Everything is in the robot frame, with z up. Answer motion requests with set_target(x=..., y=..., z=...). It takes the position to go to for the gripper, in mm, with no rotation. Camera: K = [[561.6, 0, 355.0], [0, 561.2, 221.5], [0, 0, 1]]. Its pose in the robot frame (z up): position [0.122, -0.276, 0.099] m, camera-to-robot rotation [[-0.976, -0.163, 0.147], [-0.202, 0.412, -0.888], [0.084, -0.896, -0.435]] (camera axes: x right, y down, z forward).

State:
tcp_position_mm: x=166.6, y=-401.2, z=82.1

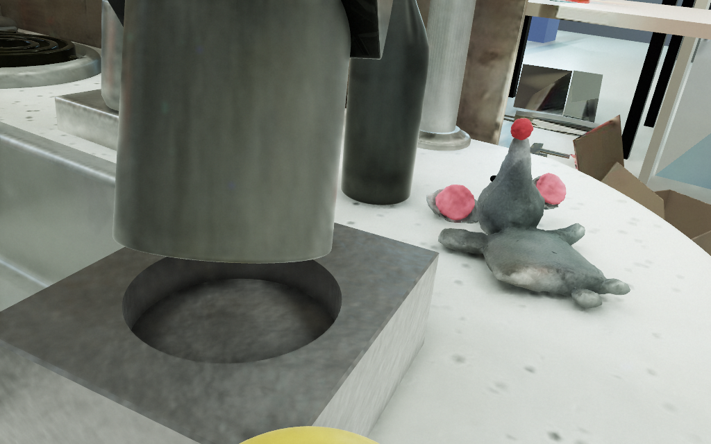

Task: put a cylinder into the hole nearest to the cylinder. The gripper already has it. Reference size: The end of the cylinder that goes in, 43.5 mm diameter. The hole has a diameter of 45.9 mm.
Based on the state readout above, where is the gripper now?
x=166.6, y=-401.2, z=82.1

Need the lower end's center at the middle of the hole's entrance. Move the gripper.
set_target(x=164.8, y=-401.6, z=70.0)
